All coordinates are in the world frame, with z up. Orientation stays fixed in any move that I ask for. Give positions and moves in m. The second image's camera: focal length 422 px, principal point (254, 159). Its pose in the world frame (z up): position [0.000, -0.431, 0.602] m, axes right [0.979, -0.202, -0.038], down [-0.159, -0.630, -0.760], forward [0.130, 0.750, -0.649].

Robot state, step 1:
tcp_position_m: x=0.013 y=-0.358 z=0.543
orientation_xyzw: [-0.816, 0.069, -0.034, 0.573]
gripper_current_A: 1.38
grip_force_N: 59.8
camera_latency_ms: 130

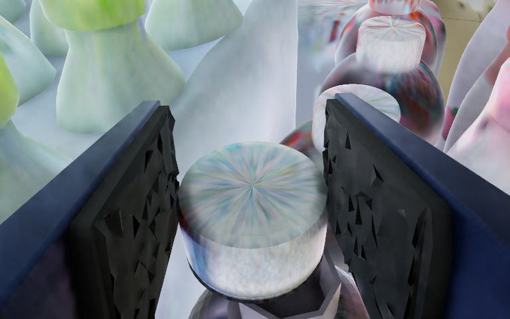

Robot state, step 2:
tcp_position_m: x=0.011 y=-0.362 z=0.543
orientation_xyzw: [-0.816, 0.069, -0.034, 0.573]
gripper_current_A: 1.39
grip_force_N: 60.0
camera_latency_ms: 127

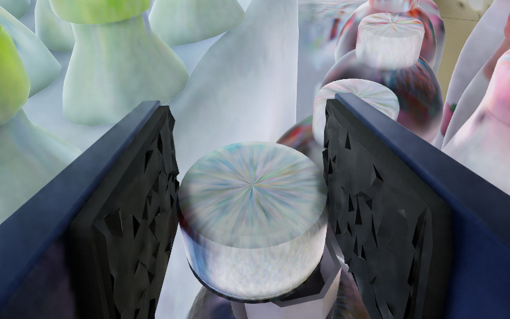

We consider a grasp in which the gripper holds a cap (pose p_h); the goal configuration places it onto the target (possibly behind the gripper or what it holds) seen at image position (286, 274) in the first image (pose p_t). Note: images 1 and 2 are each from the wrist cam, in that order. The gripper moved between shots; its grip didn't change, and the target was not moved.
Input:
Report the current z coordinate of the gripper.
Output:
0.543

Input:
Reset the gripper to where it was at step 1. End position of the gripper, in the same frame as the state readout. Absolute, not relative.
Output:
x=0.013 y=-0.358 z=0.543
